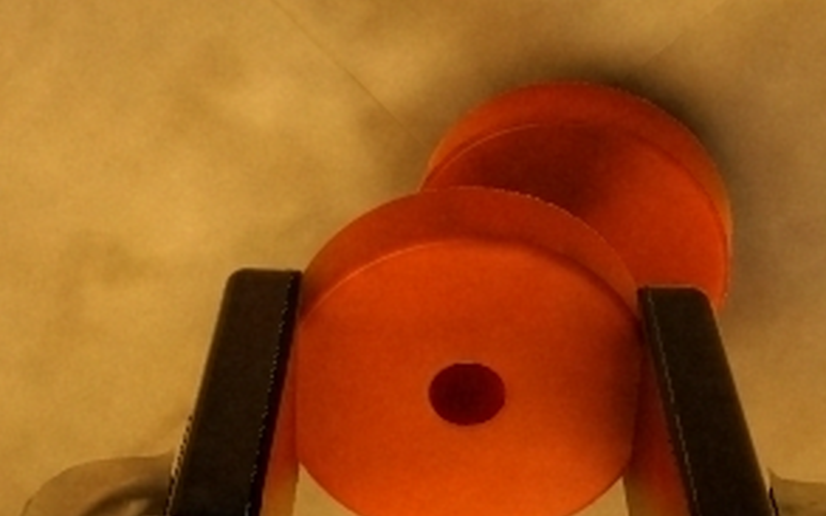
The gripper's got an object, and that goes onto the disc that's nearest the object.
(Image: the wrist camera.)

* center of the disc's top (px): (564, 263)
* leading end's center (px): (466, 337)
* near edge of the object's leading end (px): (500, 183)
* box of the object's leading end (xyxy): [287, 182, 645, 478]
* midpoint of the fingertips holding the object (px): (466, 352)
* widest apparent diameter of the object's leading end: 358 px
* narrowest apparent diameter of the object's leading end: 297 px
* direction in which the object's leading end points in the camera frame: [-0.01, -0.42, 0.91]
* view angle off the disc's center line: 34 degrees
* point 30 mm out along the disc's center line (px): (529, 437)
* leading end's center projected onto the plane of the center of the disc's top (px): (494, 239)
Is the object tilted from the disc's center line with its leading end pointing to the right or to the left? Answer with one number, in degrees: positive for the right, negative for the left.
-10
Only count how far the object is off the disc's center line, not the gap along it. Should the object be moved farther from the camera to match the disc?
Yes
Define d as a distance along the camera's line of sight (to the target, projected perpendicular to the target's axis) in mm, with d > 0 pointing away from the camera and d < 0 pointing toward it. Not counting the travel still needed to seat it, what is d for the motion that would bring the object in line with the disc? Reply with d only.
0.9
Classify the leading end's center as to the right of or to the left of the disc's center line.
left
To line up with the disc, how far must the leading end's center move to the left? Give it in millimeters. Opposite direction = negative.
-8.3
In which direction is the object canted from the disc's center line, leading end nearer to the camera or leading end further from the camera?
further
